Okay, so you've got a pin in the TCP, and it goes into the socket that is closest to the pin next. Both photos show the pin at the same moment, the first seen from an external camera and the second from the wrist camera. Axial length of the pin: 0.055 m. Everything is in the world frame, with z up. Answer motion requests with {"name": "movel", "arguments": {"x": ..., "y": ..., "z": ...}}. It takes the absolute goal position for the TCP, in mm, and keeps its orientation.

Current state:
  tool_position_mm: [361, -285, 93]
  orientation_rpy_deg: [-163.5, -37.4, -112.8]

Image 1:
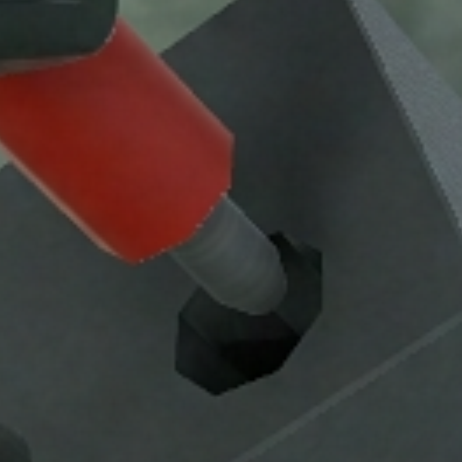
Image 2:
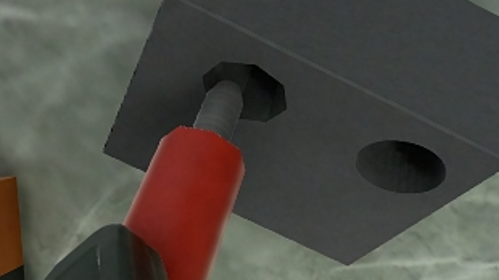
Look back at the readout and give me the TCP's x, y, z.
[361, -285, 93]
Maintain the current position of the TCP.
{"name": "movel", "arguments": {"x": 361, "y": -285, "z": 93}}
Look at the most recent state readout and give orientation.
[-163.5, -37.4, -112.8]
